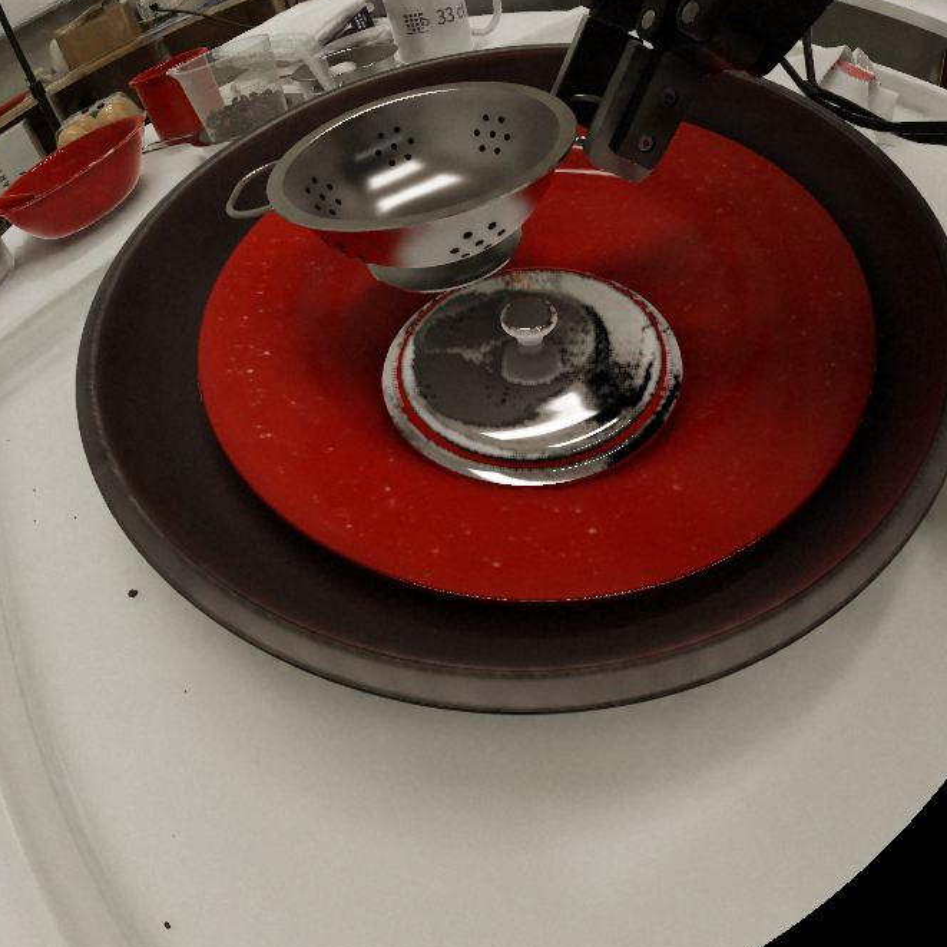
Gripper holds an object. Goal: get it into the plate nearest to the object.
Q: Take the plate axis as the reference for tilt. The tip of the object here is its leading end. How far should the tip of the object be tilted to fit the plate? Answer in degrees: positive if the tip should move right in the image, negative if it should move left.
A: -2°
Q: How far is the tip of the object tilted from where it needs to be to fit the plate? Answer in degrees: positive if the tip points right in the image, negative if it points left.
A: +2°
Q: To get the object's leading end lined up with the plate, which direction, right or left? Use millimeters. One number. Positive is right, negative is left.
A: 32.5
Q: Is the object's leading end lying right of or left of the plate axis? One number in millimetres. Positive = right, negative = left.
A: -32.5
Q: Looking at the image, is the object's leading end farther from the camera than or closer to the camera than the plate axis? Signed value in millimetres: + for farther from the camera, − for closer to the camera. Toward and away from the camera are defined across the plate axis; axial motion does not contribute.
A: -5.9
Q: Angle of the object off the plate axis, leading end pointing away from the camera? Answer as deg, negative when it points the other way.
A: 0
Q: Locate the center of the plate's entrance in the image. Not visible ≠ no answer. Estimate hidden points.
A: (532, 234)
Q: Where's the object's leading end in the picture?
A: (442, 240)
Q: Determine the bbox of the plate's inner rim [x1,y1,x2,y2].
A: [208, 107, 867, 584]
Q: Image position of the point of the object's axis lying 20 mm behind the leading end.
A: (430, 192)
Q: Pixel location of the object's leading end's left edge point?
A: (367, 253)
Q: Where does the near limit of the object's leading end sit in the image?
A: (443, 291)
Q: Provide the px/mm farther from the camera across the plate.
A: 1.6
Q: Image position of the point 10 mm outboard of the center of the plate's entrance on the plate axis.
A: (530, 211)
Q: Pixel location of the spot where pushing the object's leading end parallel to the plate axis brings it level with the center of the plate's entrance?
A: (446, 255)
